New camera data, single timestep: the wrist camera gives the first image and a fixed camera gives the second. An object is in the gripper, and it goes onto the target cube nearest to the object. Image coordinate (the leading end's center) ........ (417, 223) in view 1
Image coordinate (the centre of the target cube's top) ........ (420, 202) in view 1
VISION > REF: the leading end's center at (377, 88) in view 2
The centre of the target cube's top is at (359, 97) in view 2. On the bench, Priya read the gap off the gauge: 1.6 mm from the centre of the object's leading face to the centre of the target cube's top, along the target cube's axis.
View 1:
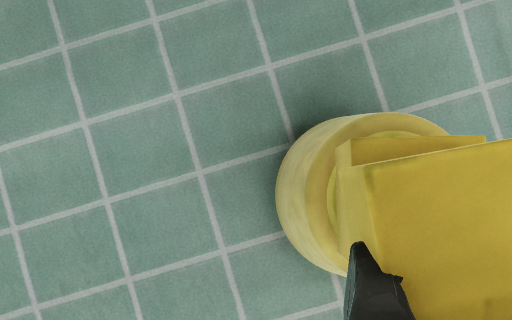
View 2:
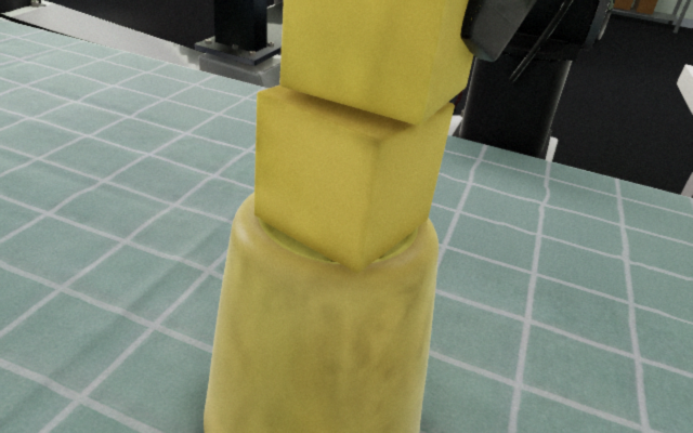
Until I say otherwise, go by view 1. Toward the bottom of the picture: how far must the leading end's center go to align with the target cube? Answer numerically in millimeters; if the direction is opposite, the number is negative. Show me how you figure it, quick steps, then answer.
Leading end at (417, 223), target cube at (420, 202)
Gap along the axis ≈ 1.6 mm
Pushed straight on, it lands at (415, 223)
Its miss has a component of 21.5 px toward the bottom of the picture
Scale that way ≈ 3.92 px/mm
Offset = 21.5 / 3.92 = 5.5 mm
=> -5.5
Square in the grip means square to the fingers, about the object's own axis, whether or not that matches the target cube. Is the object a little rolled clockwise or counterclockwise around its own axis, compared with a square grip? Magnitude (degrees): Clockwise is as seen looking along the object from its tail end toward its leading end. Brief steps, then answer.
Across its leading end, its midline runs from (404, 156) to (430, 291)
Square in the fingers, that would run from (418, 155) to (416, 292)
So it's rolled about 12° counterclockwise
=> 12° counterclockwise
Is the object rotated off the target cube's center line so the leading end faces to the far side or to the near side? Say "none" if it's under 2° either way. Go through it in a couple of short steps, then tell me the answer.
Leading end at (417, 223)
30 mm back along its center line: (462, 236)
If it were straight, that would be at (459, 233)
The difference has a component of 3.9 px to the far side
At about 5.21 px/mm, that's 3.9 / 5.21 = 0.7 mm
Its tail end leans asin(0.7 / 30) = 1° that way, so its leading end points to the near side
=> none
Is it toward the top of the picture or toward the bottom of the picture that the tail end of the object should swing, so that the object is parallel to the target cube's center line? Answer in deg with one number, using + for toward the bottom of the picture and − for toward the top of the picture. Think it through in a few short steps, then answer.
Leading end at (417, 223)
30 mm back along its center line: (462, 236)
If it were straight, that would be at (459, 233)
The difference has a component of 2.3 px toward the bottom of the picture
At about 5.14 px/mm, that's 2.3 / 5.14 = 0.4 mm
Its tail end leans asin(0.4 / 30) = 1° that way, so its leading end points toward the top of the picture
=> -1
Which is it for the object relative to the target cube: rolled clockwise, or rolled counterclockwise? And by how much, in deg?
9° counterclockwise
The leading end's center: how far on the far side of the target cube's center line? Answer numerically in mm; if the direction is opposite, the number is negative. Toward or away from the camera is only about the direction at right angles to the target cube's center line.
-0.5
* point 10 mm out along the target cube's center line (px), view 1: (432, 203)
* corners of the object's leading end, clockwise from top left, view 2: (277, 87), (346, 58), (466, 88), (419, 127)
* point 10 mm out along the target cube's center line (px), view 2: (364, 55)
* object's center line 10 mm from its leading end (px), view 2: (383, 46)
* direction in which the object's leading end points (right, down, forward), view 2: [-0.11, 0.85, 0.52]
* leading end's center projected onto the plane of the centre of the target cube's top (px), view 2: (376, 94)
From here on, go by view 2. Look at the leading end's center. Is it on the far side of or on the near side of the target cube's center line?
far side
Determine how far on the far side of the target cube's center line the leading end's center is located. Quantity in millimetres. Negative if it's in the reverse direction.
3.7
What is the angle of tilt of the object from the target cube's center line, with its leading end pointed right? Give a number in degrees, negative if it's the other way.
0
